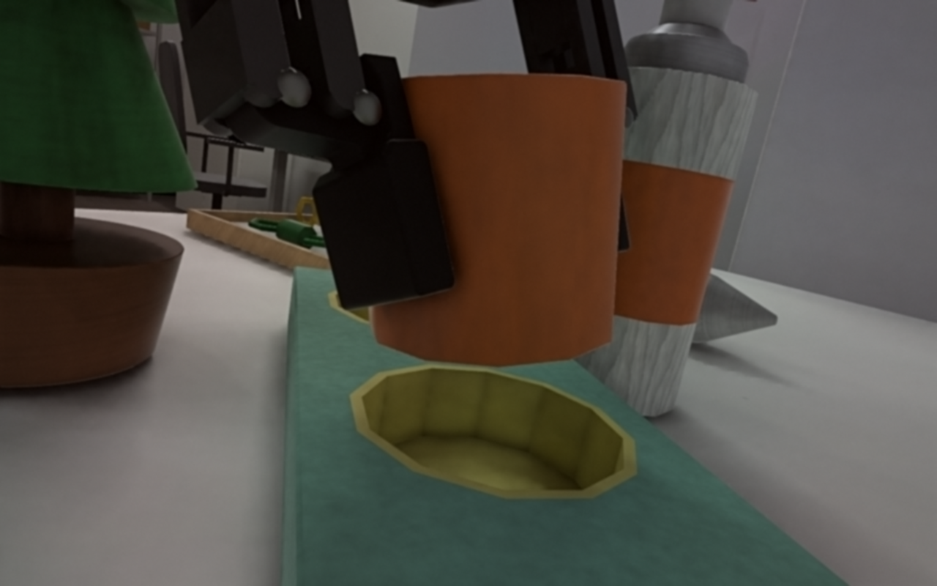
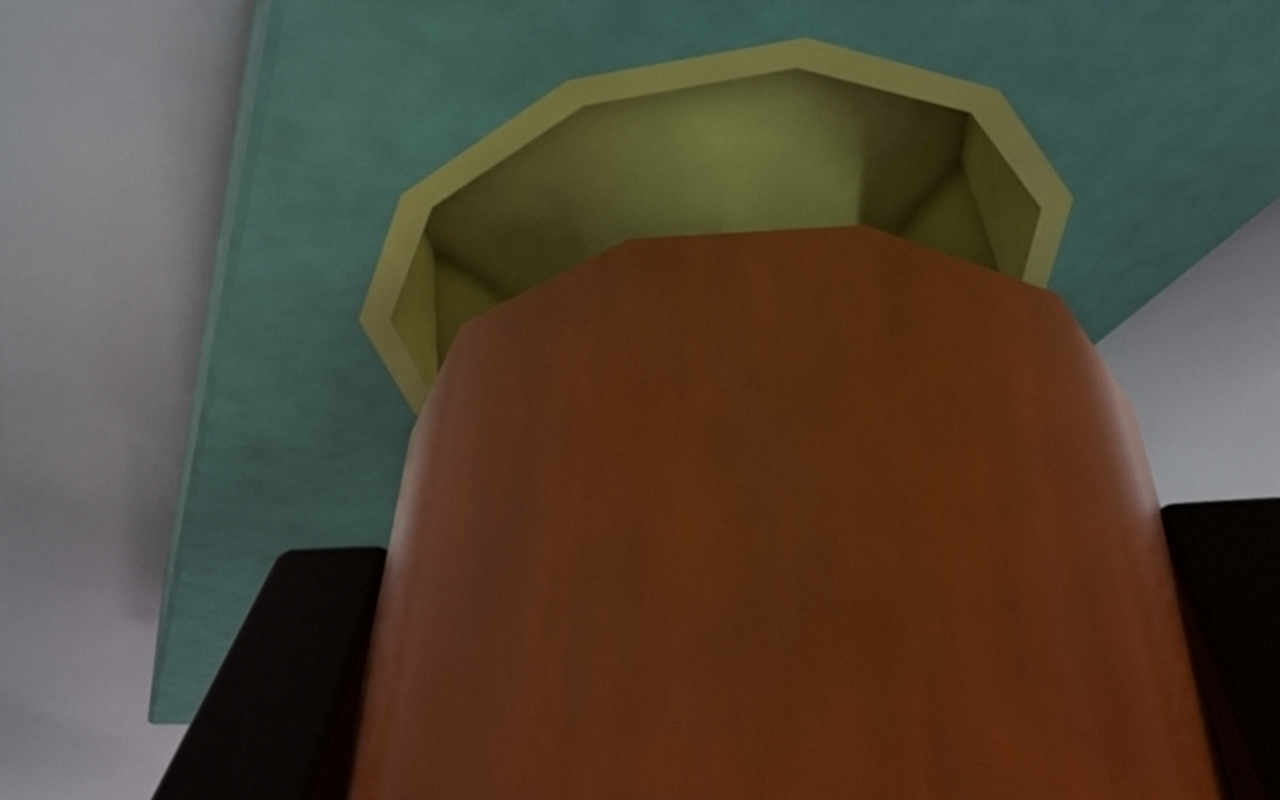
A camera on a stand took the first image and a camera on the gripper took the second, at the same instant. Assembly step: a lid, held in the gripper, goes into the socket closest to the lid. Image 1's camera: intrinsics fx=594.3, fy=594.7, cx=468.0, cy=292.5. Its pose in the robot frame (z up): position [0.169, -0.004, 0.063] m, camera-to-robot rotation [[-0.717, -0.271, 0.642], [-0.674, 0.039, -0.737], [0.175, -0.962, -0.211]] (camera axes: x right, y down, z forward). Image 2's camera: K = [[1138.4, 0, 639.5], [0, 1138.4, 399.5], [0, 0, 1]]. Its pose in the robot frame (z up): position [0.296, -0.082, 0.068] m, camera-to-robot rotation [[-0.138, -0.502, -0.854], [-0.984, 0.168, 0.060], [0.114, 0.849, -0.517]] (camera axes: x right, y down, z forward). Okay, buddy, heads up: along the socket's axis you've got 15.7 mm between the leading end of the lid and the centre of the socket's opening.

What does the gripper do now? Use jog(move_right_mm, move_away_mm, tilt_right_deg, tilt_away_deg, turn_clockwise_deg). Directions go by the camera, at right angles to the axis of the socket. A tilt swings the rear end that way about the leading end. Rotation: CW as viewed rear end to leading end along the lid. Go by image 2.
jog(-1.1, 5.2, 8, 7, 0)
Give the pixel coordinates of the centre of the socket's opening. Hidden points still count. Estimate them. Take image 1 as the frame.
(493, 417)
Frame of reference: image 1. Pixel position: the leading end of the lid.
(491, 324)
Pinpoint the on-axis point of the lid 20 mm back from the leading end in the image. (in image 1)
(492, 211)
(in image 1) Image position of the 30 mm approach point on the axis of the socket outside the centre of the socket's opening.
(527, 252)
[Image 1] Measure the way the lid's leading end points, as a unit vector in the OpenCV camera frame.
[0.00, 0.97, 0.24]
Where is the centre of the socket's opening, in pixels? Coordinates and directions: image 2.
(716, 315)
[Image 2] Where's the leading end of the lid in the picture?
(761, 467)
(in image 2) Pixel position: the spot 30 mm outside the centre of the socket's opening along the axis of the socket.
(791, 719)
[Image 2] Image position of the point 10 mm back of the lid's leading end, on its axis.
(765, 613)
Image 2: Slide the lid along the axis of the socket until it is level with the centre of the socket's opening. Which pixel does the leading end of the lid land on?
(723, 270)
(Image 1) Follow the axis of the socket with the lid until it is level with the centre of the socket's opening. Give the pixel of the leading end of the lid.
(475, 405)
